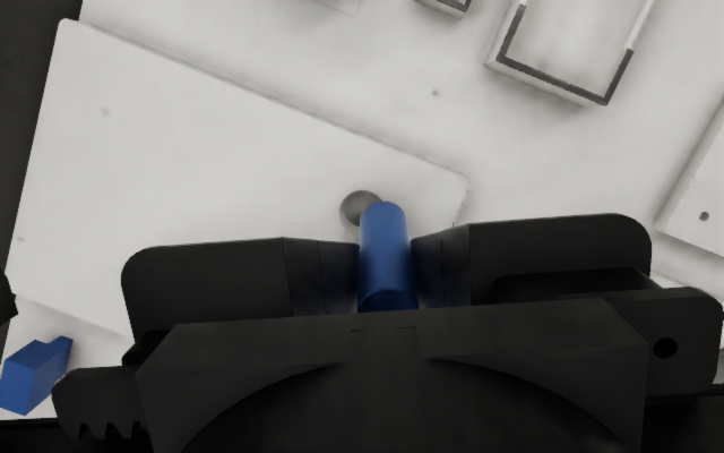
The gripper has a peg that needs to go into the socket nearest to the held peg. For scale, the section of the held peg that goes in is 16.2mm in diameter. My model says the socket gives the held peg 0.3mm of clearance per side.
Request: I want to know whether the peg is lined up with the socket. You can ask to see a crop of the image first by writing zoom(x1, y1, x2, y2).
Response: zoom(310, 130, 520, 340)
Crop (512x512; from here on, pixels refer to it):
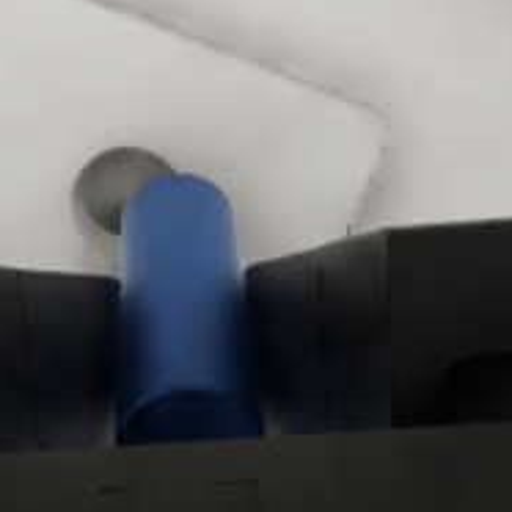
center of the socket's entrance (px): (127, 204)
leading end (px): (178, 222)
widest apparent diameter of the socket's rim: 115 px
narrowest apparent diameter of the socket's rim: 112 px
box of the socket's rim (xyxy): [70, 147, 185, 259]
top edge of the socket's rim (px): (127, 146)
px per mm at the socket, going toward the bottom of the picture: 6.7
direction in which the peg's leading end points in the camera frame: [0.02, -0.48, 0.88]
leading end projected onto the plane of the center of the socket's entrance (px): (178, 214)
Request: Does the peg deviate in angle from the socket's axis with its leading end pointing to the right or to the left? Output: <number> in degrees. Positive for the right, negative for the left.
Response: -2
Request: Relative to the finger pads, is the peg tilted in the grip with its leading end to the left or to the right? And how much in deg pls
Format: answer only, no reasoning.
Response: 0 degrees
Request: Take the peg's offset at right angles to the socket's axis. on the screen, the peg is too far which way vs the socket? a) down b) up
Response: a
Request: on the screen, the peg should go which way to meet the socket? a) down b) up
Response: b
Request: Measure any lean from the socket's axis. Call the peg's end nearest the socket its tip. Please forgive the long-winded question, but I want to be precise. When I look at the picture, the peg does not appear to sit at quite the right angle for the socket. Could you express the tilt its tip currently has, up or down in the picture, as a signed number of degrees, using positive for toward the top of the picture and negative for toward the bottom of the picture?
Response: +15°
